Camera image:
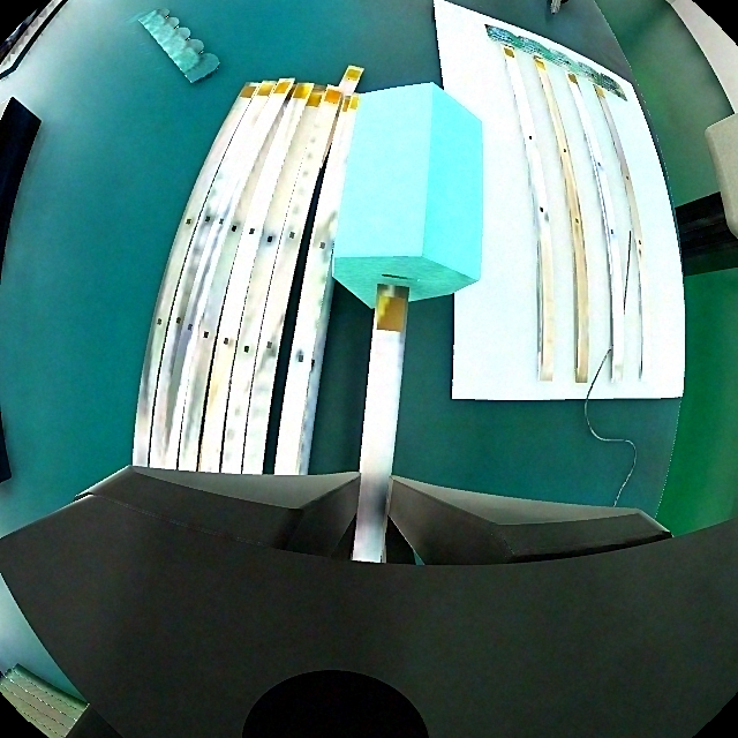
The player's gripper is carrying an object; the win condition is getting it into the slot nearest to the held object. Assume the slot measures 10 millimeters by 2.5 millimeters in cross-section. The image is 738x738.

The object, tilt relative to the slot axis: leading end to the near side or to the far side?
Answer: Far side

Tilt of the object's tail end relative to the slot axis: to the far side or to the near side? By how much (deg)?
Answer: Near side, 2°

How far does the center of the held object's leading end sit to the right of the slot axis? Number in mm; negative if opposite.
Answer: -1.8

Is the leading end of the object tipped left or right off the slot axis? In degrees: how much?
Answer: Left, 1°

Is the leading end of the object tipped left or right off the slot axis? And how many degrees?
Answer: Left, 1°

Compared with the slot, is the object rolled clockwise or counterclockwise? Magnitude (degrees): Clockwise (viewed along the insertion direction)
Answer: Counterclockwise, 7°

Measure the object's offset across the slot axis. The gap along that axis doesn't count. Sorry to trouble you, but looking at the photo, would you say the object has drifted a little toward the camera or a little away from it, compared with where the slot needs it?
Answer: away

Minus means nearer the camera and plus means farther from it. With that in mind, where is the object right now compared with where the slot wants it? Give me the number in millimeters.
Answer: +5.9 mm

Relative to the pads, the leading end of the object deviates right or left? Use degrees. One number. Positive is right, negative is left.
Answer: 0
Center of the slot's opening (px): (400, 277)
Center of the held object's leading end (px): (393, 285)
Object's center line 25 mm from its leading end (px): (385, 374)
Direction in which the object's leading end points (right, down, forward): [0.10, -1.00, 0.00]
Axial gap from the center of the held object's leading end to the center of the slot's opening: 1.1 mm
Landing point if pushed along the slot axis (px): (393, 281)
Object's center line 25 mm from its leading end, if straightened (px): (383, 374)
